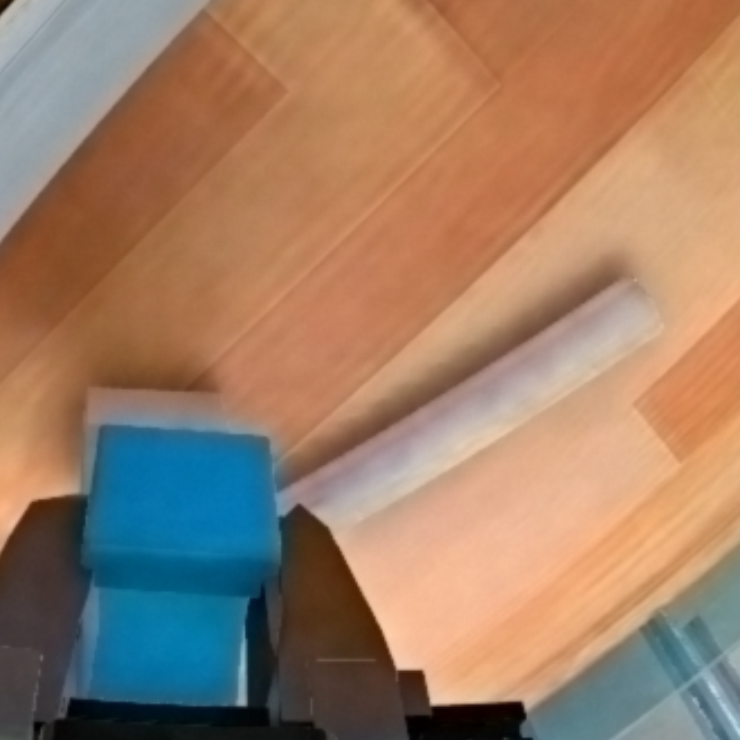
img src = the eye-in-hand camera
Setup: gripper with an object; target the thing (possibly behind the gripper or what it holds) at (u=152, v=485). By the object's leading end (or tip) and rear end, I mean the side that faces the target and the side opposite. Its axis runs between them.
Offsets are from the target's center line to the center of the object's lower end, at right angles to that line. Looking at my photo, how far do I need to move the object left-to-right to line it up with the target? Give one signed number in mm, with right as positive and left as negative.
-2 mm
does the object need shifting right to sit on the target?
no
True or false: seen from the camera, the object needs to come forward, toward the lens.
False
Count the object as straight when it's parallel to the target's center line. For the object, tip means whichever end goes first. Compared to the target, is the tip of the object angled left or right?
Right.
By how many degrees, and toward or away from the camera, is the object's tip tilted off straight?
5 degrees, toward the camera.
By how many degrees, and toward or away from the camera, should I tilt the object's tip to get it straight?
5 degrees, away from the camera.
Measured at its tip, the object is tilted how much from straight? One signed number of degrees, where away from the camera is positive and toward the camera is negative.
-5°
